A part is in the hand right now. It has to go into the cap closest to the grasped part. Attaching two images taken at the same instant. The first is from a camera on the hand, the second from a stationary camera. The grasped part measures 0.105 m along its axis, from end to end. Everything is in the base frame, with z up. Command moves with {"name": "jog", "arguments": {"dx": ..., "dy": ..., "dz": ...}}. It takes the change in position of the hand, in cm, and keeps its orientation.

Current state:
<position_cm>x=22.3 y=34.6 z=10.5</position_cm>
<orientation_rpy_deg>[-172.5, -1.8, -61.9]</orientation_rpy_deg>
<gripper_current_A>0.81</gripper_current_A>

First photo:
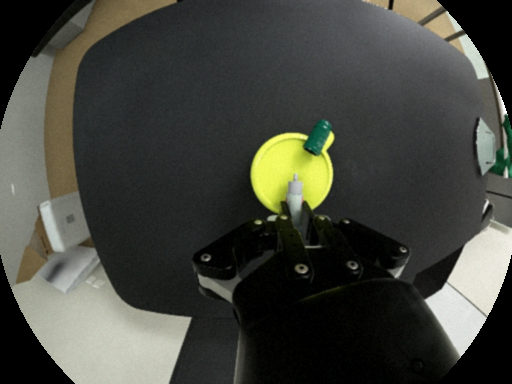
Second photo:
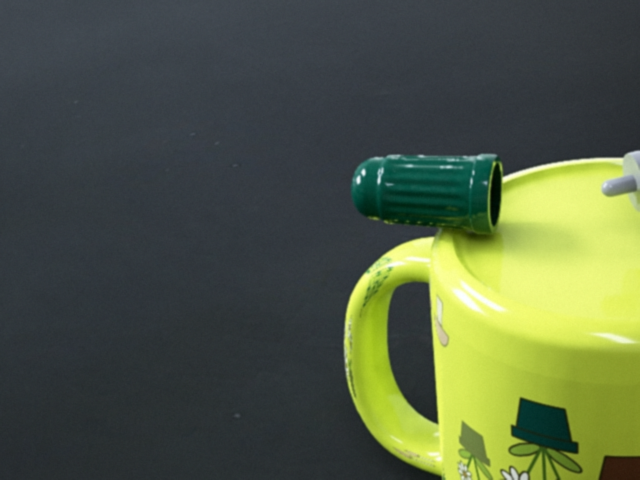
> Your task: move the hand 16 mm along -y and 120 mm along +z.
{"name": "jog", "arguments": {"dx": 0.0, "dy": -1.6, "dz": 12.0}}
